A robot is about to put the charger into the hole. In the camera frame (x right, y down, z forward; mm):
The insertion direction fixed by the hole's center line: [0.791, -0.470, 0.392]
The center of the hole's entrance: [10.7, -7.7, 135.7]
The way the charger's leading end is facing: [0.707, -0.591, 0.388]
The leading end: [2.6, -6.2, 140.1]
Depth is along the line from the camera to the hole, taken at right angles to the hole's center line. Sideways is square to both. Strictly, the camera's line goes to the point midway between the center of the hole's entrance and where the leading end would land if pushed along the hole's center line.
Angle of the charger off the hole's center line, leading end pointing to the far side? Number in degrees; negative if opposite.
0
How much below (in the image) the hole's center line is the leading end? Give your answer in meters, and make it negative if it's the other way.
-0.0027
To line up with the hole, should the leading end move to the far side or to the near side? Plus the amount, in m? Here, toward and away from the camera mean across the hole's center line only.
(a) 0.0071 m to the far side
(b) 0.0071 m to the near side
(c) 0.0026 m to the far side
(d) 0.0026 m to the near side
b
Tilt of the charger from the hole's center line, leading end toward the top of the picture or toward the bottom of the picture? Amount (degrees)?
up, 8°
